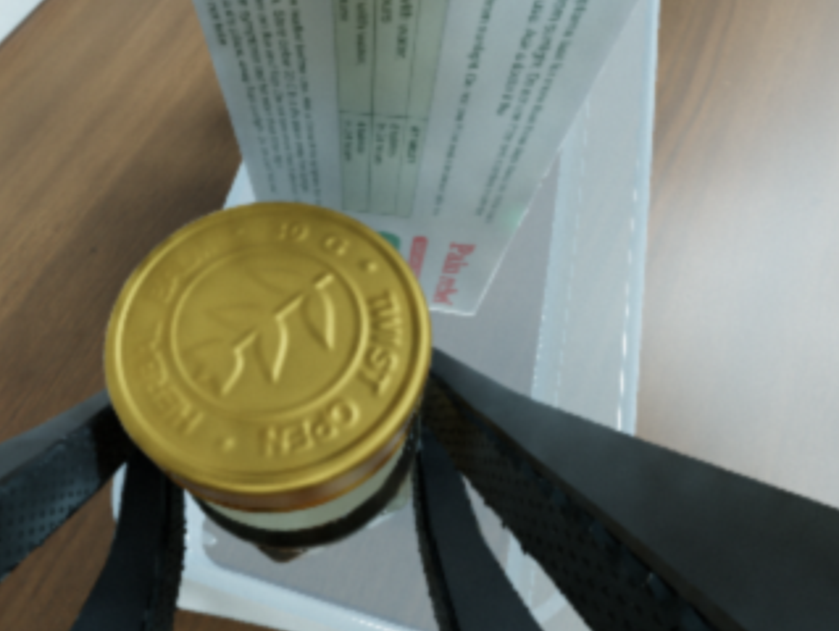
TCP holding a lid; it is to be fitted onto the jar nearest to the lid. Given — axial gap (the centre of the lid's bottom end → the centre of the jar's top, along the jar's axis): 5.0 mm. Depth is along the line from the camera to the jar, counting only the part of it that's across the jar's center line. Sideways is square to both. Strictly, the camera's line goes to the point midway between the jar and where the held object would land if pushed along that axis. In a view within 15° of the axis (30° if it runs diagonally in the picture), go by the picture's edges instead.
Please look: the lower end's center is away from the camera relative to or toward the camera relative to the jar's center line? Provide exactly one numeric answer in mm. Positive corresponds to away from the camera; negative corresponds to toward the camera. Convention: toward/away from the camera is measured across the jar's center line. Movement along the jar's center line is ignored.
4.0

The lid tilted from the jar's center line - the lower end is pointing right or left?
Left

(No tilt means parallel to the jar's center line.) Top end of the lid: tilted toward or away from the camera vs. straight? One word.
away

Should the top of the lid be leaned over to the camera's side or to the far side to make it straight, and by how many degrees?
To the camera's side, 3 degrees.
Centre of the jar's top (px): (285, 398)
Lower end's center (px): (274, 360)
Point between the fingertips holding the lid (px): (288, 367)
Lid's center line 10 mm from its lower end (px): (265, 325)
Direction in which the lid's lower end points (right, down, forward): [0.06, 0.44, 0.90]
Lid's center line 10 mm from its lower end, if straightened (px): (262, 330)
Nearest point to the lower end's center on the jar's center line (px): (281, 388)
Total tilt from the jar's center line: 4 degrees
